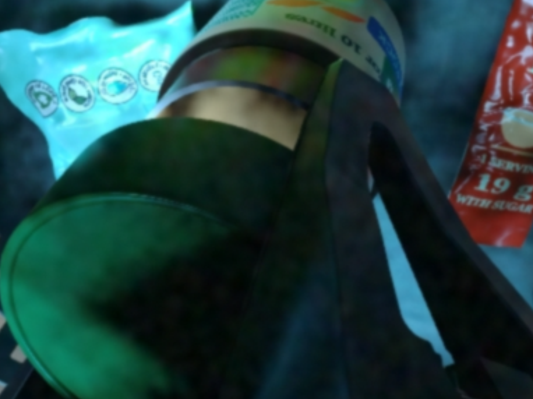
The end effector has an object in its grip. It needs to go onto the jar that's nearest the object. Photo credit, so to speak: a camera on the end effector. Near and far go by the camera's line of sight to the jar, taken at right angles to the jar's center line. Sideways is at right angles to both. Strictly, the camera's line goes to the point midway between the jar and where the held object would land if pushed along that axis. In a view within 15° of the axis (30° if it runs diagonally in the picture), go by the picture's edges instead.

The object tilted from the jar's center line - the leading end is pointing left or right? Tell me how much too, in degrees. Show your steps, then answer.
Leading end at (214, 262)
20 mm back along its center line: (174, 347)
If it were straight, that would be at (175, 346)
The difference has a component of 0.5 px left
At about 5.91 px/mm, that's 0.5 / 5.91 = 0.1 mm
Its tail end leans asin(0.1 / 20) = 0° that way
Final answer: 0°

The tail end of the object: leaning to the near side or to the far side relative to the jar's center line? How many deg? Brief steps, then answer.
If it were straight, the object would be seen about 48° from end-on
It's seen about 49° from end-on
Its tail end leans 49 - 48 = 1° to the far side, so its leading end points to the near side
Final answer: far side, 1°

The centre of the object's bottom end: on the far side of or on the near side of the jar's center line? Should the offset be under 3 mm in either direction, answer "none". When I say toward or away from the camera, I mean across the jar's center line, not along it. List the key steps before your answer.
Leading end at (214, 262), jar at (246, 187)
Gap along the axis ≈ 30.1 mm
Pushed straight on, it lands at (256, 173)
Its miss has a component of 17.7 px to the near side
Scale that way ≈ 3.21 px/mm
Offset = 17.7 / 3.21 = 5.5 mm
Final answer: near side
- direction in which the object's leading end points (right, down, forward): [0.24, -0.46, 0.86]
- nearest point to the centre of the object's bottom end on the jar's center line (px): (203, 278)
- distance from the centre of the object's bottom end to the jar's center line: 5.6 mm
